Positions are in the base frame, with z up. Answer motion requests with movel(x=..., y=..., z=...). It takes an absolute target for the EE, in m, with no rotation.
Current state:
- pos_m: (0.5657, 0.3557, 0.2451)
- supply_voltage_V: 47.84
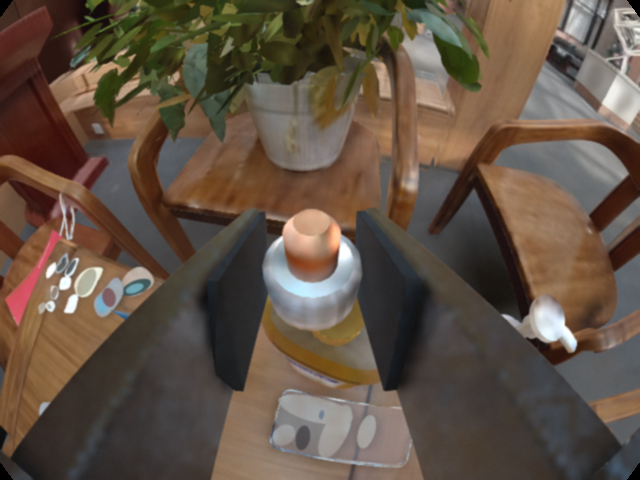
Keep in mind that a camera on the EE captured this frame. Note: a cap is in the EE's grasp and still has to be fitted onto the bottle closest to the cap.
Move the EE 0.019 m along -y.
movel(x=0.5657, y=0.3367, z=0.2451)
